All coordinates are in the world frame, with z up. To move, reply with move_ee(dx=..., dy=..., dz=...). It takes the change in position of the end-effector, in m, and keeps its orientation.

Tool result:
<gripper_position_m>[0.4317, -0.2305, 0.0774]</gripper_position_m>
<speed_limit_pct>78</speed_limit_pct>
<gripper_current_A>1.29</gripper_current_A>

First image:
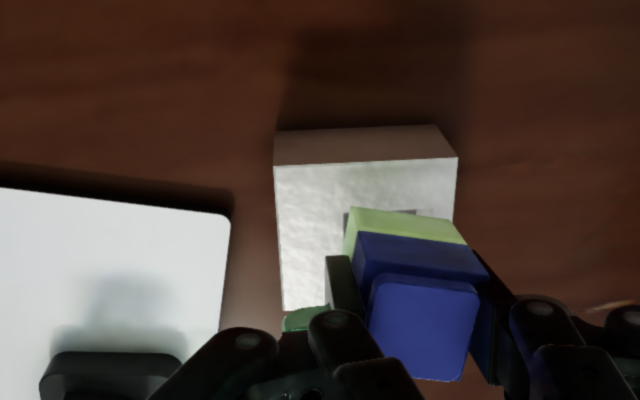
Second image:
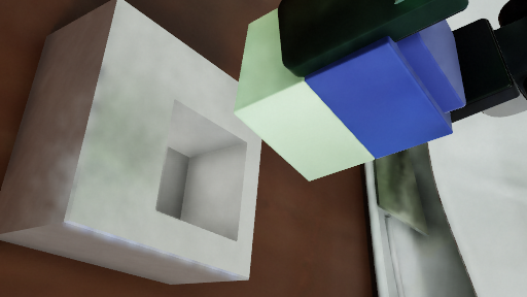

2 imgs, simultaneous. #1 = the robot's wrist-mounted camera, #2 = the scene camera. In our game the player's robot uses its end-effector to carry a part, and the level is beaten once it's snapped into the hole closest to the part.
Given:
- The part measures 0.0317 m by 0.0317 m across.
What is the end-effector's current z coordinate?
0.0774

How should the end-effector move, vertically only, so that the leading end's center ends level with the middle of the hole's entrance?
move_ee(dx=0.0000, dy=0.0000, dz=-0.0272)

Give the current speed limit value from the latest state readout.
78%

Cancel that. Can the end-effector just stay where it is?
move_ee(dx=0.0000, dy=0.0000, dz=0.0000)
